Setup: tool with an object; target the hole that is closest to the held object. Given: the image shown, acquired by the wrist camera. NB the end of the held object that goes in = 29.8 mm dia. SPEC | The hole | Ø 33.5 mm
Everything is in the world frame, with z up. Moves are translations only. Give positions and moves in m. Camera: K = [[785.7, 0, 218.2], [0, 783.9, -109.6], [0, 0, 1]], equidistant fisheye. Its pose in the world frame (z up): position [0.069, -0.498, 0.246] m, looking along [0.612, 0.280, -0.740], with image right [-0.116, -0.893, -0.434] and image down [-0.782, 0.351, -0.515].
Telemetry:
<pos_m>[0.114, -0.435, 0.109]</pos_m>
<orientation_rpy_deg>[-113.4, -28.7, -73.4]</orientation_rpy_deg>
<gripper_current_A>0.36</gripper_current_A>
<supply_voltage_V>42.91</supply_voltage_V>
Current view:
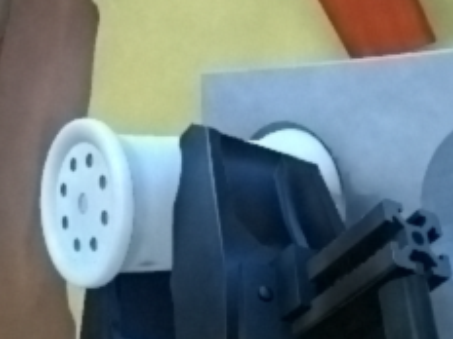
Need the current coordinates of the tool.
[0.114, -0.435, 0.109]
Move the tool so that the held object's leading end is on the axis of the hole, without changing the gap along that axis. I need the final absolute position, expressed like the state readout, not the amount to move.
[0.115, -0.432, 0.108]
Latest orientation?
[-113.4, -28.7, -73.4]
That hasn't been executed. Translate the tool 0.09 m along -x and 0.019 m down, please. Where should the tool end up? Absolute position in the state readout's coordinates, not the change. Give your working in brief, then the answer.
Now at [0.114, -0.435, 0.109]
Move by [-0.090, 0.000, -0.019]
x: 0.114 - 0.090 = 0.024
y: -0.435 + 0.000 = -0.435
z: 0.109 - 0.019 = 0.090
Answer: [0.024, -0.435, 0.090]
